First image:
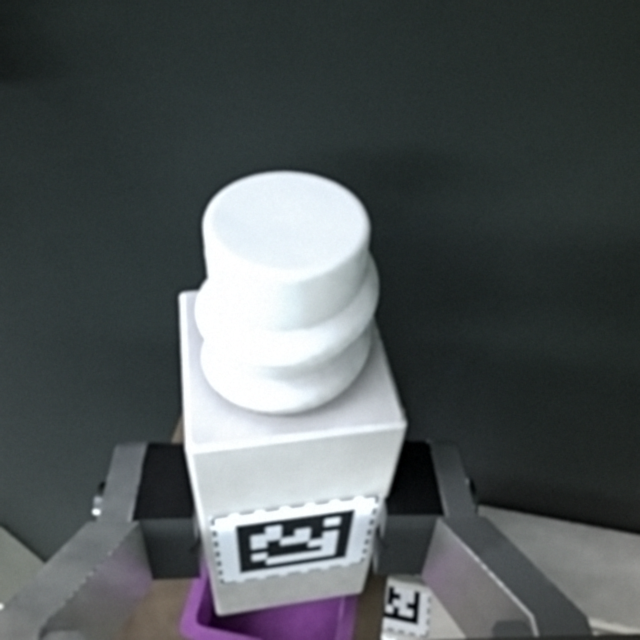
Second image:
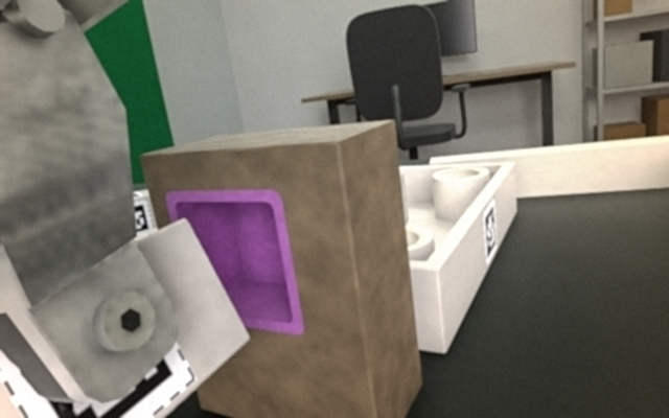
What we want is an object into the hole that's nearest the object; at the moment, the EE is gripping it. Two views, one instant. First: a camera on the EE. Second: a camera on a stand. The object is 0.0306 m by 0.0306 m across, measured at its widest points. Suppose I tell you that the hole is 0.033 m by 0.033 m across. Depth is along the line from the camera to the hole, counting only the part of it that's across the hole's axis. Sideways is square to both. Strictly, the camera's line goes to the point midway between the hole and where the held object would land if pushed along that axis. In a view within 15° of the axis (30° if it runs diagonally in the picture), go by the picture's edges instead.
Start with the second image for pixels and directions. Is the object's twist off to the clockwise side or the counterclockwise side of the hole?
counterclockwise

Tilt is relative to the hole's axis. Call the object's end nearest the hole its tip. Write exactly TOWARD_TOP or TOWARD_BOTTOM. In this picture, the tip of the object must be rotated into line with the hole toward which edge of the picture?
TOWARD_BOTTOM

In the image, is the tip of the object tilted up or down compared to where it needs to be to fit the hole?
up

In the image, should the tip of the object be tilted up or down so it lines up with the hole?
down
